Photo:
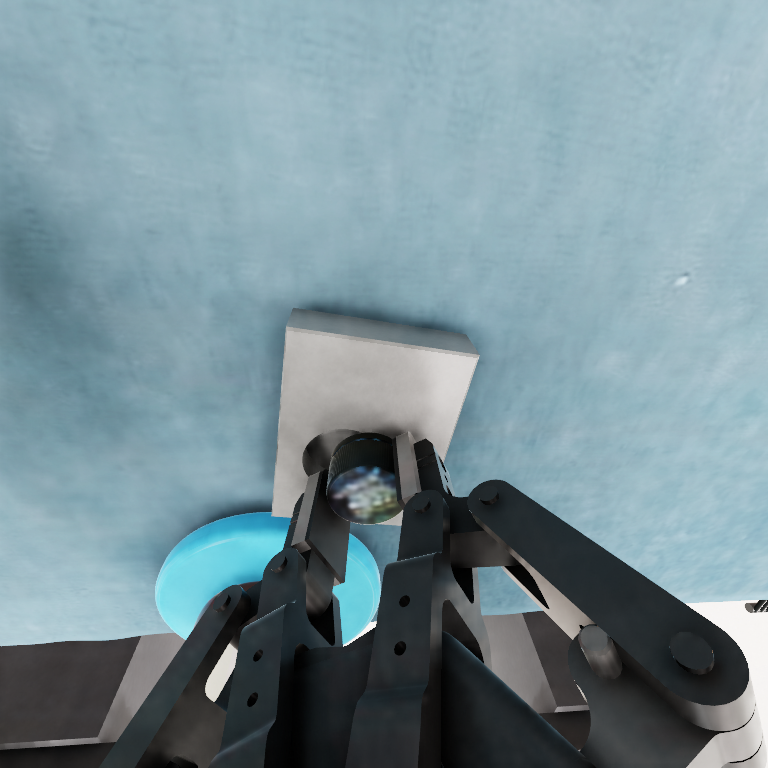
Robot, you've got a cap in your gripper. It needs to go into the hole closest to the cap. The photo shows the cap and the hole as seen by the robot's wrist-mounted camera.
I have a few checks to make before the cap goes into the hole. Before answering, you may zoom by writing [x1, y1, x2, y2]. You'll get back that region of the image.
[250, 390, 470, 610]
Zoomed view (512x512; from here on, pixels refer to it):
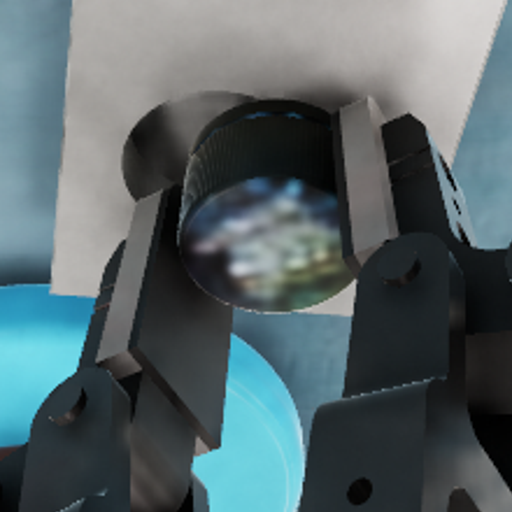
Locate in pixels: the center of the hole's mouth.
(218, 168)
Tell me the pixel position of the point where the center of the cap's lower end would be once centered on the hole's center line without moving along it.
(218, 171)
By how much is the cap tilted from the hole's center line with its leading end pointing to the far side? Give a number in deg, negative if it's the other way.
0
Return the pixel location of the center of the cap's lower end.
(276, 168)
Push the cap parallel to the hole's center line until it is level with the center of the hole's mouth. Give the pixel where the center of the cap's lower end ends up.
(276, 166)
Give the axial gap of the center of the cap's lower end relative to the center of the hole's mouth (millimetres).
0.5 mm
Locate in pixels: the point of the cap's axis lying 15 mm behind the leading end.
(278, 231)
